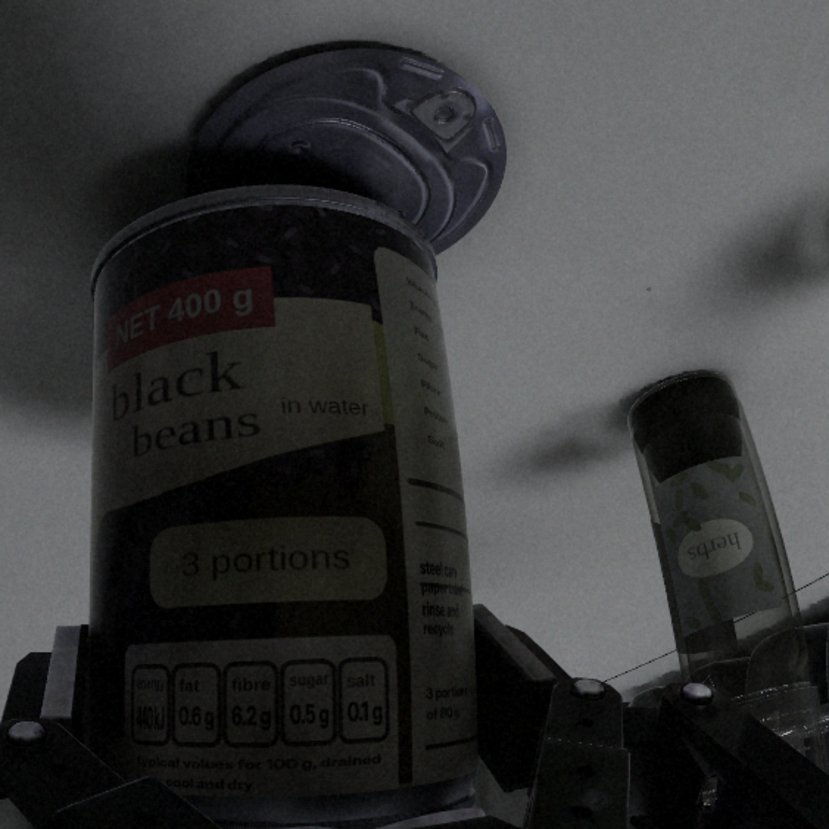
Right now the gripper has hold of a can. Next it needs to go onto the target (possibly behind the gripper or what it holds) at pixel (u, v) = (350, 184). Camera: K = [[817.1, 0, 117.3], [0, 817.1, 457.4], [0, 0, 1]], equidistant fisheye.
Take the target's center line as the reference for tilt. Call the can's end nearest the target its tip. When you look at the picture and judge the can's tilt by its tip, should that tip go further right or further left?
The tip should go further left.

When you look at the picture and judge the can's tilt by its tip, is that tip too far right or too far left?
The tip is too far right.

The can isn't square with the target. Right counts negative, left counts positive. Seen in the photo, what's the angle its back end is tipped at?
3°

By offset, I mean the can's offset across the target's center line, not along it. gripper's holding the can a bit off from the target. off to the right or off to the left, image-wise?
to the left

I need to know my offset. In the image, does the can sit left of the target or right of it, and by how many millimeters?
Left of it, 21.5 mm

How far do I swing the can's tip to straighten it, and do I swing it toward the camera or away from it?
10°, away from the camera

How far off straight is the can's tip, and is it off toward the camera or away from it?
10°, toward the camera

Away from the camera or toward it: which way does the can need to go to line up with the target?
toward

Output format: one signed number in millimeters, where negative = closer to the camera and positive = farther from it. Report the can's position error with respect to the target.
16.7

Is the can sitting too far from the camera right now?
Yes
